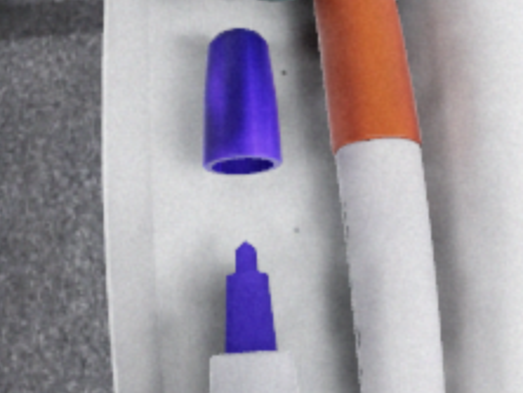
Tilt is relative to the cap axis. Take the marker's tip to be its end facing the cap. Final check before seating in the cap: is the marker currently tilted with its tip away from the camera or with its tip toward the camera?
It is tilted with its tip 6° away from the camera.
